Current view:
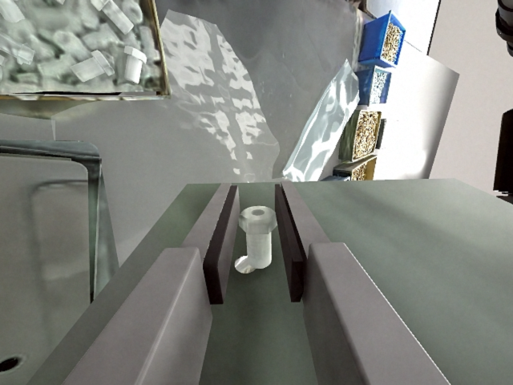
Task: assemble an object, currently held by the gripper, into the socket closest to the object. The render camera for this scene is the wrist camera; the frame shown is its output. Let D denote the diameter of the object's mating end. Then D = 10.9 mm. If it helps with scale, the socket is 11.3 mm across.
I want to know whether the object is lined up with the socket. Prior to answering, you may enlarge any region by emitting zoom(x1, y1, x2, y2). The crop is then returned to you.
zoom(200, 190, 320, 310)
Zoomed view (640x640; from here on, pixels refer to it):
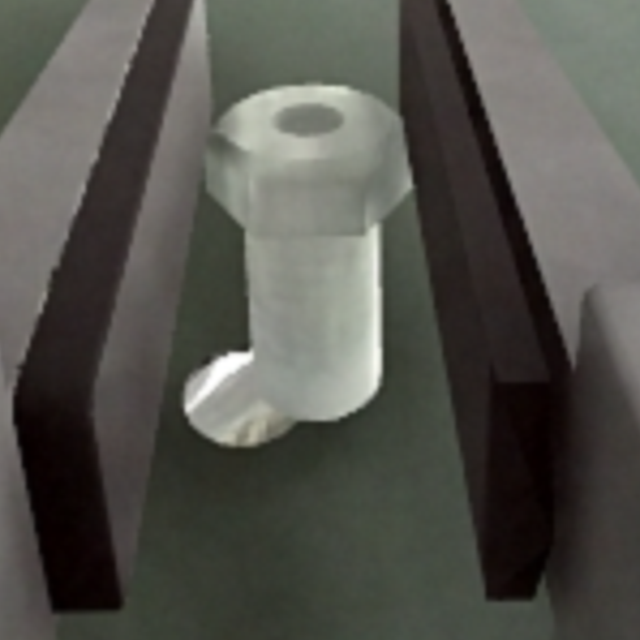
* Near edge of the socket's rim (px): [247, 446]
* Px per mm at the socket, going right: 11.1
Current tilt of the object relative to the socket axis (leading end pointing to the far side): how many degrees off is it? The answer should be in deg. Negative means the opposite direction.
-9
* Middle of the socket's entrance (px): [246, 392]
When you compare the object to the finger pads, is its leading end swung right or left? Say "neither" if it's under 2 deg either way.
neither
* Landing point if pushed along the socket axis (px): [317, 410]
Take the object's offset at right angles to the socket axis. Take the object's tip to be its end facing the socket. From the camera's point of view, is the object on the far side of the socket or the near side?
The near side
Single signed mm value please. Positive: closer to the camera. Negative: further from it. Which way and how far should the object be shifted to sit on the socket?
-2.5
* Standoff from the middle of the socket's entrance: 3.7 mm
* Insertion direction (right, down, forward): [0.03, 0.88, 0.47]
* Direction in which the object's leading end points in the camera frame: [0.03, 0.94, 0.33]
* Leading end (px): [316, 380]
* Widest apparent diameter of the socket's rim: 126 px
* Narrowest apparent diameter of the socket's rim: 100 px
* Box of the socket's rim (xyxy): [183, 344, 308, 446]
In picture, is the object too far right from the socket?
Yes
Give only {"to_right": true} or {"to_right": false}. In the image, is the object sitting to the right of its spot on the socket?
{"to_right": true}
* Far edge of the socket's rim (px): [245, 344]
